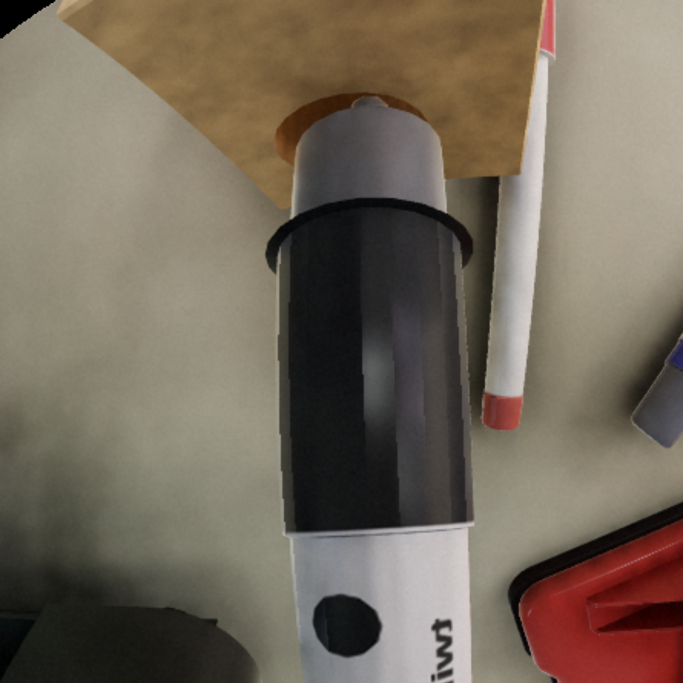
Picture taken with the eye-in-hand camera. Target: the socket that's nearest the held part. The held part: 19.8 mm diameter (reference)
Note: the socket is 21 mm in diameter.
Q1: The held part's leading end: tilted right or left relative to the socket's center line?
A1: Right
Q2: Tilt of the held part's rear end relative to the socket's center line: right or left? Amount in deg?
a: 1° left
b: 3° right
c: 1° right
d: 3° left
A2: d
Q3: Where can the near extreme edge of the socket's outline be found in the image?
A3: (346, 93)
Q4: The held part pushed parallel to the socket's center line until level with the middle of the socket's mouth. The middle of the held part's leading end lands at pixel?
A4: (367, 88)
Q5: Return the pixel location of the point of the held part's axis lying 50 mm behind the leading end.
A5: (377, 518)
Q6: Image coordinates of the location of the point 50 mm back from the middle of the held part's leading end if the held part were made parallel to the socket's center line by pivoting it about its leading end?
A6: (407, 510)
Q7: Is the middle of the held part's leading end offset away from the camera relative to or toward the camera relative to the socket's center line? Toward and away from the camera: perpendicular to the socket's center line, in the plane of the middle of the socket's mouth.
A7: Toward
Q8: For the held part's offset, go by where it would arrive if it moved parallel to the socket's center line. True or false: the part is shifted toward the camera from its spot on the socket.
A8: True
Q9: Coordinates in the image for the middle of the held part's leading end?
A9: (368, 101)
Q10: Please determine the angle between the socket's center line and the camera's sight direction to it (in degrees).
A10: 53°
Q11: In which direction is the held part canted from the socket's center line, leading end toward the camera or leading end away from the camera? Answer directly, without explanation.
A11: Away
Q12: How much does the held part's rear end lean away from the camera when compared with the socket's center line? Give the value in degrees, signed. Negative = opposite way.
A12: -8
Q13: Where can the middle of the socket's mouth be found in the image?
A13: (351, 138)
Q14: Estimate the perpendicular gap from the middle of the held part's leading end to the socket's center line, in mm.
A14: 11.5 mm
